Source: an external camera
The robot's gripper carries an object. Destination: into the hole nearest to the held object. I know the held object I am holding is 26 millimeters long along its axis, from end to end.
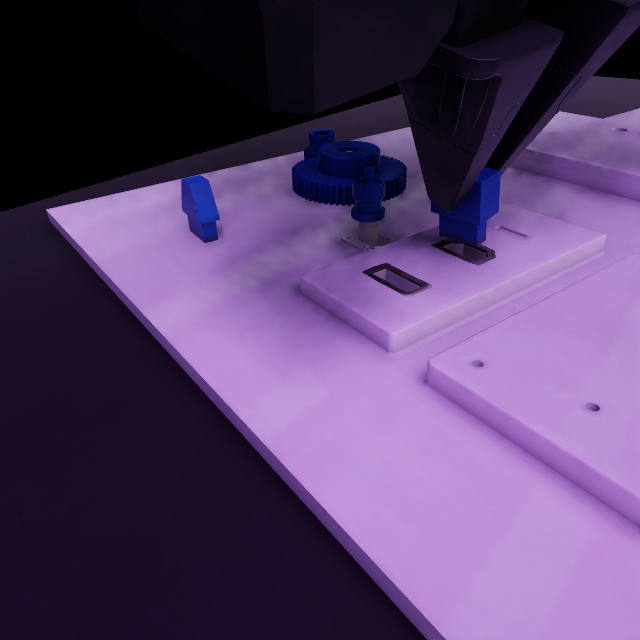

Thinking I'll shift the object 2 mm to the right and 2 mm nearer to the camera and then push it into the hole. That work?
No. That move goes the wrong way. Swing the object's top 4.8 degrees to the right and 7.0 degrees further from the camera, pivoting on its lower end. Move the object 2 mm to the right and 2 mm further from the camera. Then push it straight in.
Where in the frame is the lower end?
(463, 236)
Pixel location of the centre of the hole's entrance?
(466, 249)
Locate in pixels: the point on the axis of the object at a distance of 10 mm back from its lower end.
(464, 212)
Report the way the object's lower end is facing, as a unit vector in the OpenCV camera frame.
[0.14, 0.79, 0.60]
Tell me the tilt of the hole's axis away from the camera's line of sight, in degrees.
65.6
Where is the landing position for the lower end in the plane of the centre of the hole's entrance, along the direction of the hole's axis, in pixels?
(462, 252)
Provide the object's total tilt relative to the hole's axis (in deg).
8.5
